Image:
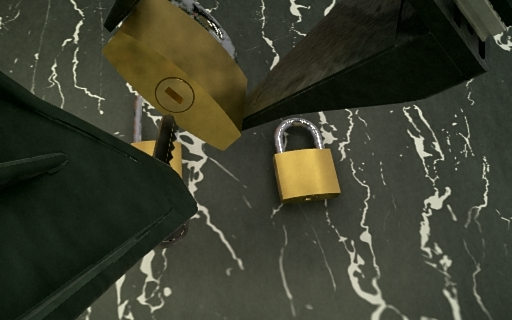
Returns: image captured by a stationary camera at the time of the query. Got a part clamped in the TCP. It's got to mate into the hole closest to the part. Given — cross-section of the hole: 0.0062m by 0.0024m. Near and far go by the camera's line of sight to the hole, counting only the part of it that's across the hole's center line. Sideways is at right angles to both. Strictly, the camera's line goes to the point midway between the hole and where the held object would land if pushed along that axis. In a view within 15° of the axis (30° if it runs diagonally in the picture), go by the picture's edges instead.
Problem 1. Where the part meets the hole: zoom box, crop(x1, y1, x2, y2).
crop(130, 70, 240, 180)
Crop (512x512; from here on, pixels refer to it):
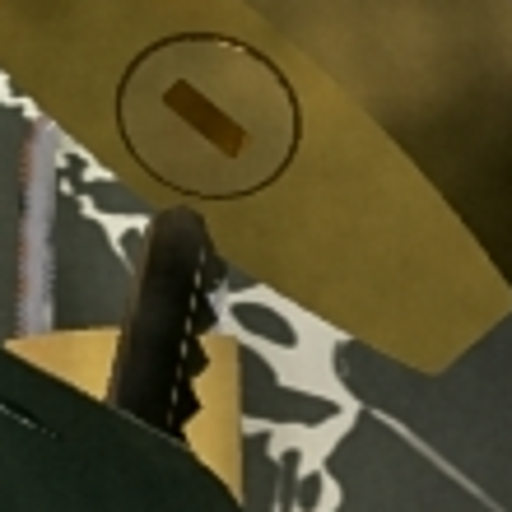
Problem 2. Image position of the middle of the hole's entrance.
(207, 119)
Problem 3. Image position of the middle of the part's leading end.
(182, 214)
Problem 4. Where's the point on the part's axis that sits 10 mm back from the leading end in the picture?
(158, 333)
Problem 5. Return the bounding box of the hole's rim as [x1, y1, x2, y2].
[157, 76, 257, 161]
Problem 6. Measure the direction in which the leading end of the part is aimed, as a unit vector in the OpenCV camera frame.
[0.02, -0.74, 0.68]
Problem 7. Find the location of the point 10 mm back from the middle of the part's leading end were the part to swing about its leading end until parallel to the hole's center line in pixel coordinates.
(151, 304)
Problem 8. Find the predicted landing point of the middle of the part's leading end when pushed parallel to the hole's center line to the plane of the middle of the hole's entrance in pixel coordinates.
(214, 125)
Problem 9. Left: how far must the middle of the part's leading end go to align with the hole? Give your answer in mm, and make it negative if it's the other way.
0.5
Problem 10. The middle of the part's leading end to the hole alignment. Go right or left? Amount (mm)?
Left, 0.5 mm
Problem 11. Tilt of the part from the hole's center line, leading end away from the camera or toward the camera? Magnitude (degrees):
Toward, 11°
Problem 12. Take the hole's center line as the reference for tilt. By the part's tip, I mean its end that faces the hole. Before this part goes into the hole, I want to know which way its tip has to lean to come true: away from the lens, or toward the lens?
Away from the lens
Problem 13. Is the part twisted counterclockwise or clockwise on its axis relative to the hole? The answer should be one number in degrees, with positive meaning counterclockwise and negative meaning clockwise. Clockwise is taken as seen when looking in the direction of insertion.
10
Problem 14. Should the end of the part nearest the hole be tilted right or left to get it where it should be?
right
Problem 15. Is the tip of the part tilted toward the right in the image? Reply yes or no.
no
